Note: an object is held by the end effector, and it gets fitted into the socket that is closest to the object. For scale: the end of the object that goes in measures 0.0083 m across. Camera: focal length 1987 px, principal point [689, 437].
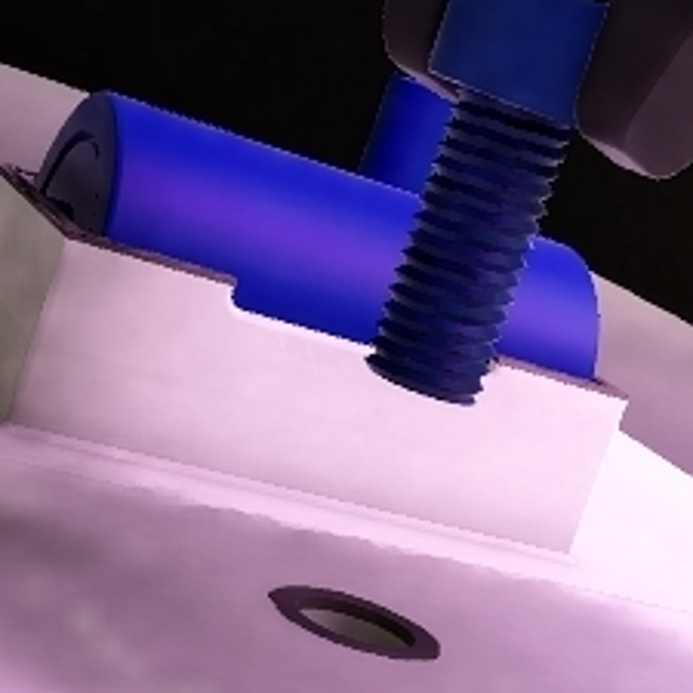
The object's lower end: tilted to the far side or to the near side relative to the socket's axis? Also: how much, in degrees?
2 deg to the far side
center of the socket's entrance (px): [356, 622]
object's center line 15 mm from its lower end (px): [492, 176]
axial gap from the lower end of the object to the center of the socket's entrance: 17.9 mm
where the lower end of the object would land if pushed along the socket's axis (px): [334, 623]
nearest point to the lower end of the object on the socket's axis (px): [441, 386]
